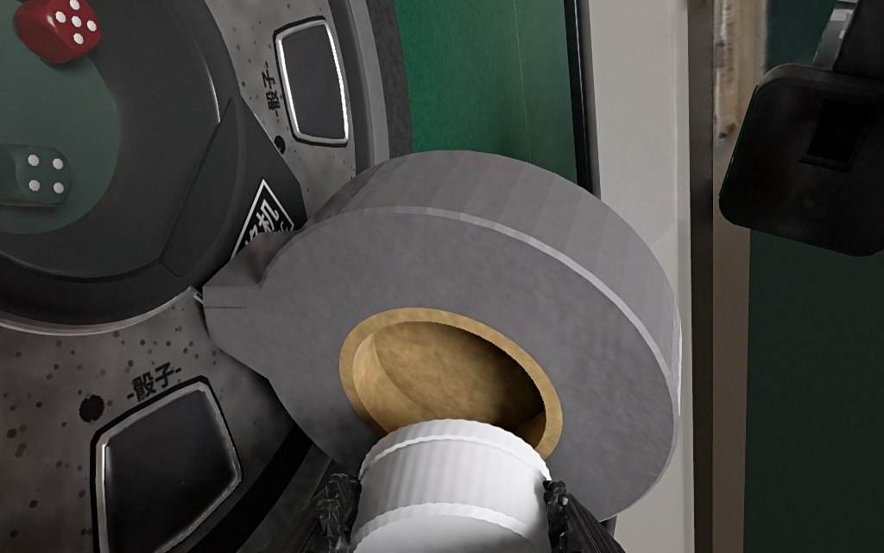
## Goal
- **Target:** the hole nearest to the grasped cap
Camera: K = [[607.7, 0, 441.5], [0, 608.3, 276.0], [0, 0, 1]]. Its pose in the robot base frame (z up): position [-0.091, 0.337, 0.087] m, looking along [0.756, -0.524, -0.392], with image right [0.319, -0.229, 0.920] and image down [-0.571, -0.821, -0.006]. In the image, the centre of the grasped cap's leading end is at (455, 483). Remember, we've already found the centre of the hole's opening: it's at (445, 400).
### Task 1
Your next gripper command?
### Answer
Swing the grasped cap's back end 13.8° left and 6.3° to the far side, pivoting on its leading end. Move the grasped cap 6.5 mm left and 7.2 mm to the near side. Then push it straight in.

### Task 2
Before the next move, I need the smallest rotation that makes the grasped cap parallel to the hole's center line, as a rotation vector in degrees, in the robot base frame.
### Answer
[0, -15, -1]

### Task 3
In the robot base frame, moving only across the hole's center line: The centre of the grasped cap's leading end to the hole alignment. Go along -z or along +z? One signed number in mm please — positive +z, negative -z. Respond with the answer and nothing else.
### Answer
-2.6

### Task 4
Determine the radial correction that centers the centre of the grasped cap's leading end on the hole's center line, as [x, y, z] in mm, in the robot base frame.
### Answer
[0.0, 9.4, -2.6]

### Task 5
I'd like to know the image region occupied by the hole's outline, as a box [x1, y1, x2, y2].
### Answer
[352, 321, 545, 468]

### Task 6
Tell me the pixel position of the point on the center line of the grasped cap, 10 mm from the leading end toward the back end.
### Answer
(452, 539)

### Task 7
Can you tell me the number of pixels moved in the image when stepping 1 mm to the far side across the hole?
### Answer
3.8

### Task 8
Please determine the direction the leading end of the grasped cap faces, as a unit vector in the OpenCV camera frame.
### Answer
[0.06, -0.56, 0.83]

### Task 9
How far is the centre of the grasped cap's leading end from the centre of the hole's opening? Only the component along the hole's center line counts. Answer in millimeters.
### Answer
9.2 mm

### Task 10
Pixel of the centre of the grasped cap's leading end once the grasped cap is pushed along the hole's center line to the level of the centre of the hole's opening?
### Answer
(471, 439)

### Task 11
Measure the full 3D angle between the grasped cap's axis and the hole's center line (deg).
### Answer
15.2°
